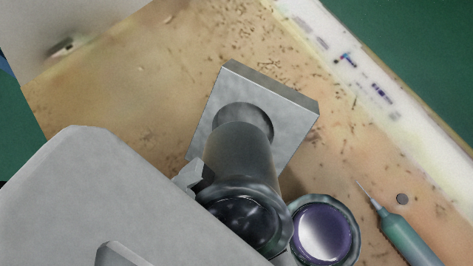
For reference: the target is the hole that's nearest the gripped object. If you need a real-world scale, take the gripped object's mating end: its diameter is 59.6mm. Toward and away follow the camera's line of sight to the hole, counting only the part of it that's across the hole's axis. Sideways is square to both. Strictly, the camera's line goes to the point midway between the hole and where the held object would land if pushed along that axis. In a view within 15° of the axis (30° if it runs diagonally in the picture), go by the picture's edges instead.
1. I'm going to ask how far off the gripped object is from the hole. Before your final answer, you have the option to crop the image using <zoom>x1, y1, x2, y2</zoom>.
<zoom>120, 56, 330, 266</zoom>
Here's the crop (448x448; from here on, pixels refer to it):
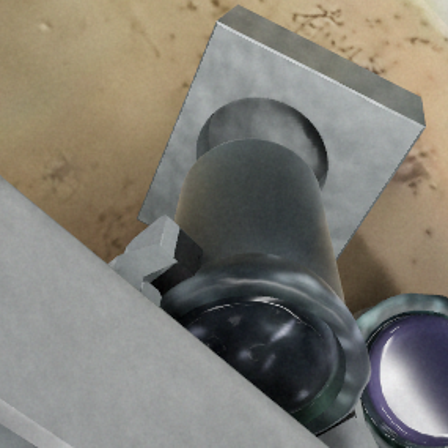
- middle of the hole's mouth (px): (260, 161)
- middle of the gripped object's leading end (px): (250, 198)
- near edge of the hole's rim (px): (286, 104)
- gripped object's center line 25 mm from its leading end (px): (250, 231)
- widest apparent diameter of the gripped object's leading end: 135 px
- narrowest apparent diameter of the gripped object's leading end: 117 px
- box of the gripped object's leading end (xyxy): [183, 136, 318, 254]
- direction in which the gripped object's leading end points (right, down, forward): [0.01, -0.45, 0.90]
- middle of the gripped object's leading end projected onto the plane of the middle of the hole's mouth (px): (258, 180)
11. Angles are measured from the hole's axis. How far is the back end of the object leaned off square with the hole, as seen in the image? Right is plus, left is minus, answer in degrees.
12°
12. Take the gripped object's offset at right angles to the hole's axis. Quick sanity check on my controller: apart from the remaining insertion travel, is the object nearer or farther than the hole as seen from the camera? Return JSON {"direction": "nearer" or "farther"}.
{"direction": "farther"}
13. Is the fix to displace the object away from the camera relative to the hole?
No
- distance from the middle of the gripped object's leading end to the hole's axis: 9.7 mm
